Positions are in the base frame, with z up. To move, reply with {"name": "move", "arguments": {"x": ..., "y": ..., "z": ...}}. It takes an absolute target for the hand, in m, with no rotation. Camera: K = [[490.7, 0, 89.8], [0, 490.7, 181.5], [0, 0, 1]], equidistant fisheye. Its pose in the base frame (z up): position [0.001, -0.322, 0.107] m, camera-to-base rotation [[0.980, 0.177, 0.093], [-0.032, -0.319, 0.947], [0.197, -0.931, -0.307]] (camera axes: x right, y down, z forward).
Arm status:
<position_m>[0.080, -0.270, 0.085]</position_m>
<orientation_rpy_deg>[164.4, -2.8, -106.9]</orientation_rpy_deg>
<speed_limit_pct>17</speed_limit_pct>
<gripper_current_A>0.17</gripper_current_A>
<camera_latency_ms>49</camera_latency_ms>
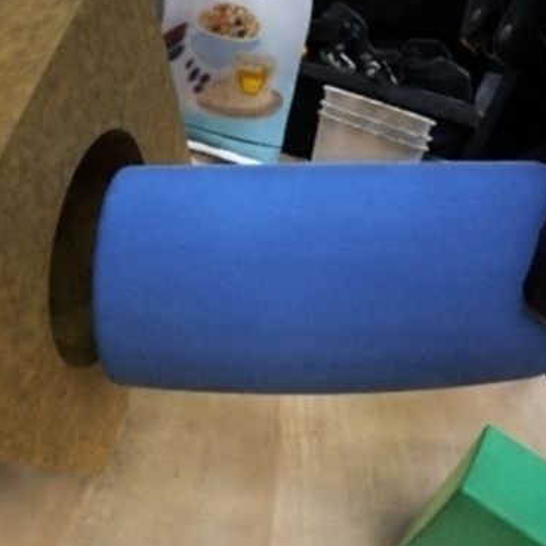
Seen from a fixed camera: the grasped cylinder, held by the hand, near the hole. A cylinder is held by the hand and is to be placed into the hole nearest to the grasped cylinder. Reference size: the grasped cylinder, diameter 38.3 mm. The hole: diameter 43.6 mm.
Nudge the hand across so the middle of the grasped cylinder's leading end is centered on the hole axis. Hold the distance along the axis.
{"name": "move", "arguments": {"x": 0.080, "y": -0.268, "z": 0.088}}
